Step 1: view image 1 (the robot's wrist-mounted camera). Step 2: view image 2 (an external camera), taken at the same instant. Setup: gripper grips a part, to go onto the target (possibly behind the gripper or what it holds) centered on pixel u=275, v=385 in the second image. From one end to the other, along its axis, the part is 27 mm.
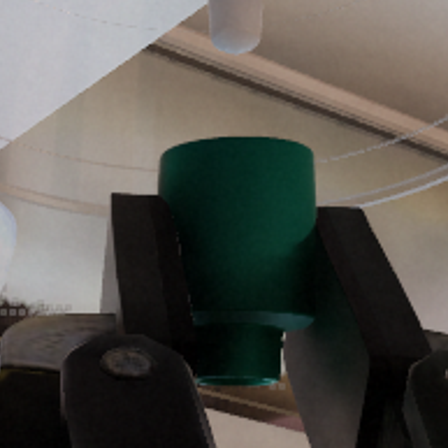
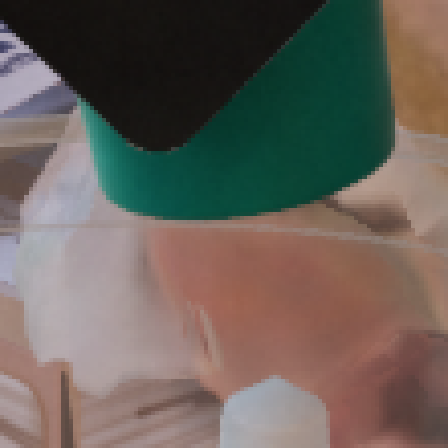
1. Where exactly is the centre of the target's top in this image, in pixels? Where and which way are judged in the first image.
[235, 50]

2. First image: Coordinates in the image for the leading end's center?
[235, 152]

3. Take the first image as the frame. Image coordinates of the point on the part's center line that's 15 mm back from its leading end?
[234, 276]

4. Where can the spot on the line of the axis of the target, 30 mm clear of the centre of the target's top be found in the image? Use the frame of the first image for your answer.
[235, 279]

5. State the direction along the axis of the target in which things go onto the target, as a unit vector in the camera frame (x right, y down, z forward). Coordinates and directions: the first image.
[0.06, -0.90, 0.43]

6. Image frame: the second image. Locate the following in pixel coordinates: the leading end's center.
[248, 167]

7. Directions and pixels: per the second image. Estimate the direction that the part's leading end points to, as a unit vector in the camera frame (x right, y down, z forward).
[0.17, 0.89, 0.42]

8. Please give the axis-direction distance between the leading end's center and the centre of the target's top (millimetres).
13.0

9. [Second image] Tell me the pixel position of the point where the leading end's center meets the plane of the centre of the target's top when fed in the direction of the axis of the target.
[243, 384]

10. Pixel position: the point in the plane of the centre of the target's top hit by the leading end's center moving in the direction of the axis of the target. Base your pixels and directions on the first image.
[235, 58]

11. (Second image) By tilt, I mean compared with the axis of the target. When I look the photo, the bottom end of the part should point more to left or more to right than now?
left

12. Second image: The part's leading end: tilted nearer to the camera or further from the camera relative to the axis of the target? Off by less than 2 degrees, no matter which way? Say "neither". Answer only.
neither

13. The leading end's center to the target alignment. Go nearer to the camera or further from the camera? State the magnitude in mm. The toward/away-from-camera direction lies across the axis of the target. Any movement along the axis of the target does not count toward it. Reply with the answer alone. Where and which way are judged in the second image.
0.1 mm further

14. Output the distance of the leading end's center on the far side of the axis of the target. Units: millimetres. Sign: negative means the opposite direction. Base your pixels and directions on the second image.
-0.1

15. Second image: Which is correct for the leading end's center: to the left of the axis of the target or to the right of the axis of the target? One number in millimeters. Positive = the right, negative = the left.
-1.9

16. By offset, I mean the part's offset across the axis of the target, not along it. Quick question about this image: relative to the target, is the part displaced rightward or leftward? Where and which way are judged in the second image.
It's displaced leftward.

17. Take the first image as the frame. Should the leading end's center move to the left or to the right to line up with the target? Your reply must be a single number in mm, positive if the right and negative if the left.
-0.1
